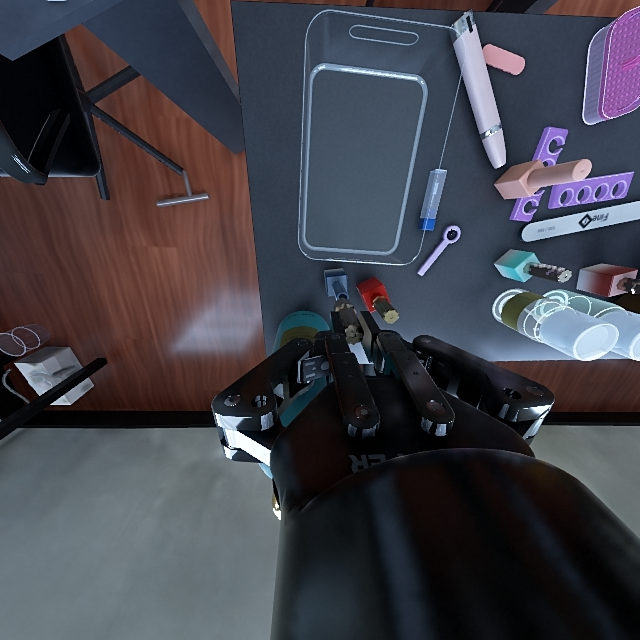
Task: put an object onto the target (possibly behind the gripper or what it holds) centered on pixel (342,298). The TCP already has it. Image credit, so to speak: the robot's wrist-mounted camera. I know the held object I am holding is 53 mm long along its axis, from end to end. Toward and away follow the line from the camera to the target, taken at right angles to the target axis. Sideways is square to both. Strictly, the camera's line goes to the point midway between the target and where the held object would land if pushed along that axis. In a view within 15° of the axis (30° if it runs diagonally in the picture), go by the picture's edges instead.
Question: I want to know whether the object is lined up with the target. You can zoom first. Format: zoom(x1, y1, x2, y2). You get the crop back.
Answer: zoom(300, 260, 400, 360)
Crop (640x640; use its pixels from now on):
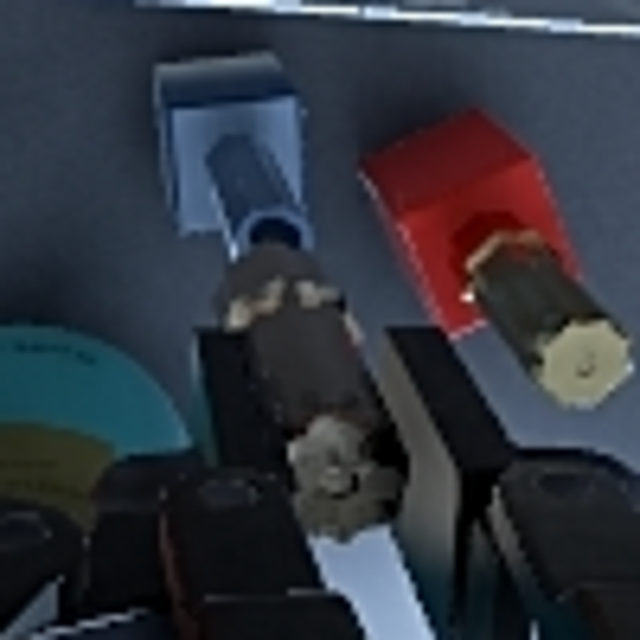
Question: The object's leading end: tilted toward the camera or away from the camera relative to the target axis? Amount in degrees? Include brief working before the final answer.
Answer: Leading end at (272, 297)
50 mm back along its center line: (334, 469)
If it were straight, that would be at (333, 457)
The difference has a component of 11.3 px away from the camera
At about 8.18 px/mm, that's 11.3 / 8.18 = 1.4 mm
Its back end leans asin(1.4 / 50) = 2° that way, so its leading end points toward the camera
=> Toward, 2°
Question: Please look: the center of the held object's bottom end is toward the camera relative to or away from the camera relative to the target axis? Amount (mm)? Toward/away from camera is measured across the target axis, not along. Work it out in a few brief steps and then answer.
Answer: Leading end at (272, 297), target at (272, 246)
Gap along the axis ≈ 34.4 mm
Pushed straight on, it lands at (243, 223)
Its miss has a component of 32.2 px toward the camera
Scale that way ≈ 5.91 px/mm
Offset = 32.2 / 5.91 = 5.4 mm
=> Toward, 5.4 mm
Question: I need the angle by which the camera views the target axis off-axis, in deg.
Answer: 20°
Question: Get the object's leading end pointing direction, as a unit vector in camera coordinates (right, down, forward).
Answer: [-0.05, -0.42, 0.90]
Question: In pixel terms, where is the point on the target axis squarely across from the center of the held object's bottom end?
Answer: (305, 323)
